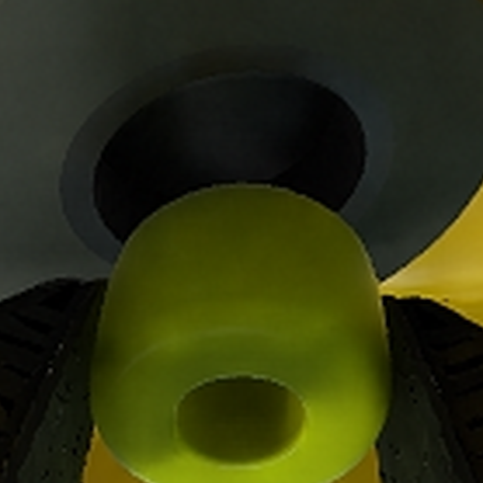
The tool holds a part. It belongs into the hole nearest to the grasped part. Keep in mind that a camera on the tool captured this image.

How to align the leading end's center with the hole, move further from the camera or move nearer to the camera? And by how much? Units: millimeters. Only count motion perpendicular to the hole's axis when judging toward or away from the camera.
nearer, 6.5 mm
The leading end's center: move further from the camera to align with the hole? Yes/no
no
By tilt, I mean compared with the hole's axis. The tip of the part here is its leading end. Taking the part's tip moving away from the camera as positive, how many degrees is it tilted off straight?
13.1°
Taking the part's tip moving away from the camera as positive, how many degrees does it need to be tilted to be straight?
-13.1°
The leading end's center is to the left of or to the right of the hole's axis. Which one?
left
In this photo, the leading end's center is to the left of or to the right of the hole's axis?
left
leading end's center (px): [245, 275]
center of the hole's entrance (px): [234, 179]
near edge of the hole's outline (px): [209, 76]
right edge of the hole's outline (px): [366, 145]
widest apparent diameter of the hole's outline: 279 px
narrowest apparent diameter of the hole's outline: 187 px
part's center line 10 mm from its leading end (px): [243, 345]
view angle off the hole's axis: 47.7°
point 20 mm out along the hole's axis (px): [274, 333]
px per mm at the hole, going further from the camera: 6.1
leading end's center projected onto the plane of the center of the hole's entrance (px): [231, 219]
